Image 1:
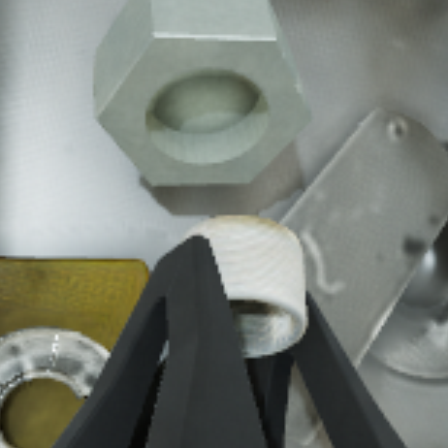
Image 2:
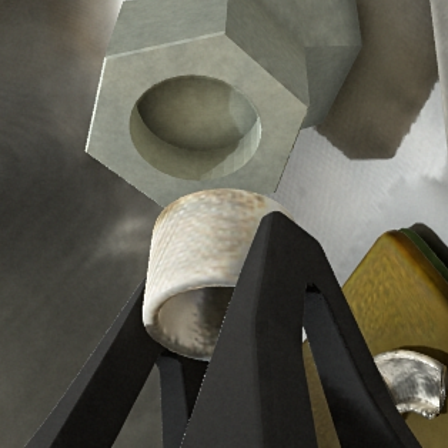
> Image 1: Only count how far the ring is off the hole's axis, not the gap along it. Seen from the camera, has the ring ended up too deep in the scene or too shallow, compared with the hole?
Too deep

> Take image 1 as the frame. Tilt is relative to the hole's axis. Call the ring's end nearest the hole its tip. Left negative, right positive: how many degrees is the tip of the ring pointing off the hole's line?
9°

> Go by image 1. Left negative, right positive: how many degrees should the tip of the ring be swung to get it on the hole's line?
-9°

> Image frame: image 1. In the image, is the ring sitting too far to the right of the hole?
Yes

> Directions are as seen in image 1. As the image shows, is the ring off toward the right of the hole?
Yes
